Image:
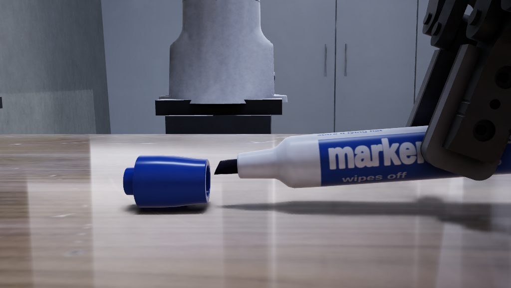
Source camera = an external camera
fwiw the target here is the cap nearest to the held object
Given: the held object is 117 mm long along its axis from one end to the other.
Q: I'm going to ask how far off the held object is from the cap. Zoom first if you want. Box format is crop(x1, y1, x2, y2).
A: crop(190, 120, 300, 230)
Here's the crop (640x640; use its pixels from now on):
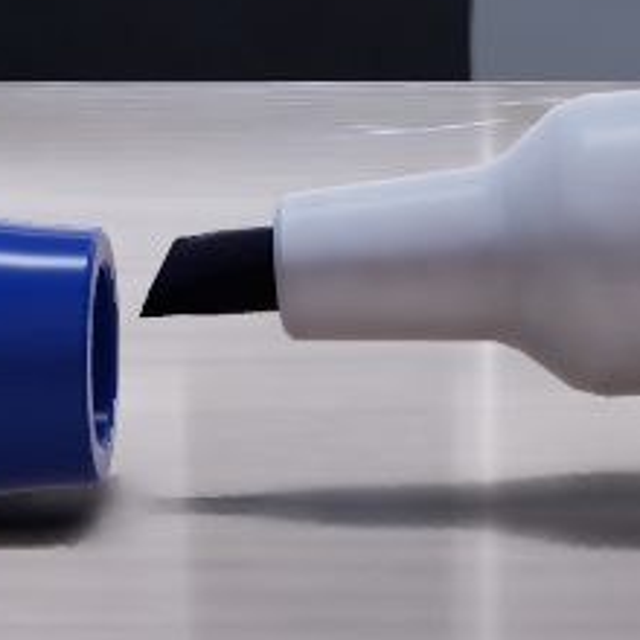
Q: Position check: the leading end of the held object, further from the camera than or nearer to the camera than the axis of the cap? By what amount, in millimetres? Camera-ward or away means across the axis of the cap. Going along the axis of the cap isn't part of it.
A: 1.1 mm further
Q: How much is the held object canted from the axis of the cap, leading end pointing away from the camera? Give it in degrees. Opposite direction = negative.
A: 2
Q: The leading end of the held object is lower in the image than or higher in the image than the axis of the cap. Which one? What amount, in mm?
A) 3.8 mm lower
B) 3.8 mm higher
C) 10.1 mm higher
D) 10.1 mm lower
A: B
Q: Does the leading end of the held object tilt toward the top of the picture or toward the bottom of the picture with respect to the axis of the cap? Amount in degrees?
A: 4° down
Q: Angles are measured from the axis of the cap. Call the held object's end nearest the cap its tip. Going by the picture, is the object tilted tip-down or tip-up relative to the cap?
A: tip-down
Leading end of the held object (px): (139, 292)
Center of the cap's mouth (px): (104, 355)
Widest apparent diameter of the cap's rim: 180 px
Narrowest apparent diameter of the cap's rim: 24 px
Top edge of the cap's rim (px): (104, 265)
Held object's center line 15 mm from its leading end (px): (389, 274)
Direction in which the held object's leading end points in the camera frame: [-1.00, 0.07, 0.07]
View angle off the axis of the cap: 82°
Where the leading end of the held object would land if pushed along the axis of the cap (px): (106, 292)
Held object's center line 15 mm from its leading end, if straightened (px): (390, 292)
